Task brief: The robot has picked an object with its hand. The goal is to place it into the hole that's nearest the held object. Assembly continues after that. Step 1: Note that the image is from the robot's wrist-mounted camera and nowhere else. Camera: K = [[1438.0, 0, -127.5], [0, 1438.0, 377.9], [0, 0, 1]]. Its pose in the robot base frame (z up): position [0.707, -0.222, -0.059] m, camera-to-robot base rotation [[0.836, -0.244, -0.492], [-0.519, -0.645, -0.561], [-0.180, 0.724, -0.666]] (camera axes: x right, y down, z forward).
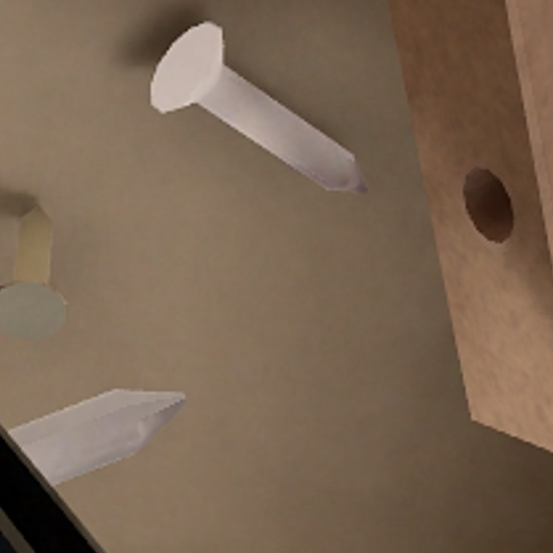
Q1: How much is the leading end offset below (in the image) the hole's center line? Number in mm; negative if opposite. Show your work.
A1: Leading end at (184, 398), hole at (488, 205)
Gap along the axis ≈ 21.1 mm
Pushed straight in, it lands at (468, 292)
Its miss has a component of 75.3 px down in the image
Scale that way ≈ 15.35 px/mm
Offset = 75.3 / 15.35 = 4.9 mm
=> 4.9
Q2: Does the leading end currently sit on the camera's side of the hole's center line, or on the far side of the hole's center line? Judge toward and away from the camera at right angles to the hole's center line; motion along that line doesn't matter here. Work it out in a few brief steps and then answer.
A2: Leading end at (184, 398), hole at (488, 205)
Gap along the axis ≈ 21.1 mm
Pushed straight in, it lands at (468, 292)
Its miss has a component of 50.0 px away from the camera
Scale that way ≈ 8.36 px/mm
Offset = 50.0 / 8.36 = 6.0 mm
=> Far side
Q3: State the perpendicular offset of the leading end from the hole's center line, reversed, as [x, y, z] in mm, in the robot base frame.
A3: [3.1, 7.1, 0.2]
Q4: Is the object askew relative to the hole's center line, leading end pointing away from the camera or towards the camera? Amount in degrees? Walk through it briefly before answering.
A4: If it were straight, the object would be seen about 72° from end-on
It's seen about 72° from end-on
Its back end leans 72 - 72 = 0°
=> 0°
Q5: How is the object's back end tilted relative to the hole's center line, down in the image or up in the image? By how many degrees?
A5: 1° down
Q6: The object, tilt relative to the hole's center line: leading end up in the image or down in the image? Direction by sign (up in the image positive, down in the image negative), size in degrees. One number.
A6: 1
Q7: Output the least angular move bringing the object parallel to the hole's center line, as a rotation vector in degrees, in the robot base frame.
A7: [-1, 0, -1]
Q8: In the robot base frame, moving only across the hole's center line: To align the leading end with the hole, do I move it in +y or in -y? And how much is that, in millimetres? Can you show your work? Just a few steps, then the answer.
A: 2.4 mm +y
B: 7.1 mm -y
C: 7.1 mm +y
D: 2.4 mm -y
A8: Move down in the image ≈ -4.9 mm, along [0.09, -0.75, 0.66]
Move away from the camera ≈ -6.0 mm, along [-0.59, -0.57, -0.57]
y: -4.9 × -0.75 + -6.0 × -0.57 = 7.1 mm
=> C
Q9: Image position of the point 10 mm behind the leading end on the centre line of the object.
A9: (44, 452)
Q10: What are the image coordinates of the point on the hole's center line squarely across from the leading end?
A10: (186, 314)
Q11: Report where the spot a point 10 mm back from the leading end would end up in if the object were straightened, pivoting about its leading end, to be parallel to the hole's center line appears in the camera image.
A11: (44, 450)
